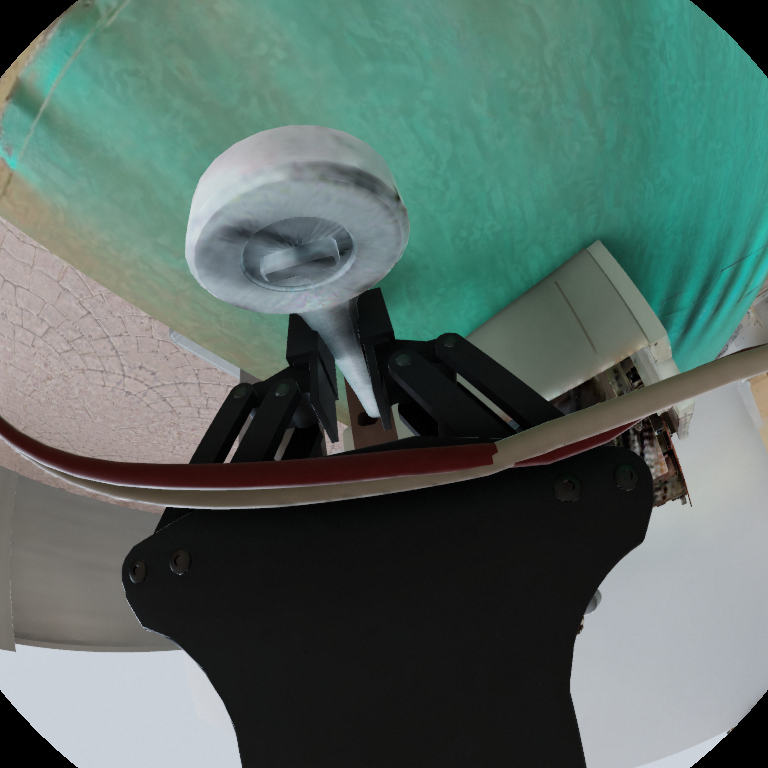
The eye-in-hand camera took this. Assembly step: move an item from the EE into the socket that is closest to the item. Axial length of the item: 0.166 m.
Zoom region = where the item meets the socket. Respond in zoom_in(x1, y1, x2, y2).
zoom_in(320, 350, 420, 450)
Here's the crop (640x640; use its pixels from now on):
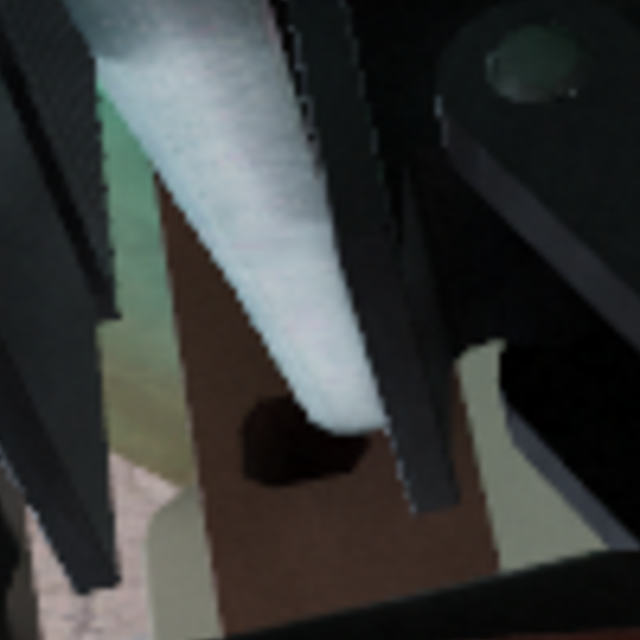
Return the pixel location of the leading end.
[365, 393]
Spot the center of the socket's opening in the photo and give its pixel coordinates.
[302, 436]
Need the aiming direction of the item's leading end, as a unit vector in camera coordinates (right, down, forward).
[0.07, 0.27, 0.96]
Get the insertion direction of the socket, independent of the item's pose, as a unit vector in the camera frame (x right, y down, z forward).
[0.11, 0.50, 0.86]
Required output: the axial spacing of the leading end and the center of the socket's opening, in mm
3.6
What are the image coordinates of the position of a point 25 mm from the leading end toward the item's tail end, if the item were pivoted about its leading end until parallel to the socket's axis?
[324, 258]
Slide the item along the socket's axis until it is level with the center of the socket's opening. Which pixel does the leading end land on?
[370, 410]
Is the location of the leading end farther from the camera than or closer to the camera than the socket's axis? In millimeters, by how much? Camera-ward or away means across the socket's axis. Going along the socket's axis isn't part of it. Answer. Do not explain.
0.3 mm farther
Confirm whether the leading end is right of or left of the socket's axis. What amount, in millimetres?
6.6 mm right
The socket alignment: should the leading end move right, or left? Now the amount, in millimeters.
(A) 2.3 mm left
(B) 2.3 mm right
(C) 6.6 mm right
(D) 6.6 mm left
D
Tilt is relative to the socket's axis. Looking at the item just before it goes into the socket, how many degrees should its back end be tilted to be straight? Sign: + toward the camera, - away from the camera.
-14°
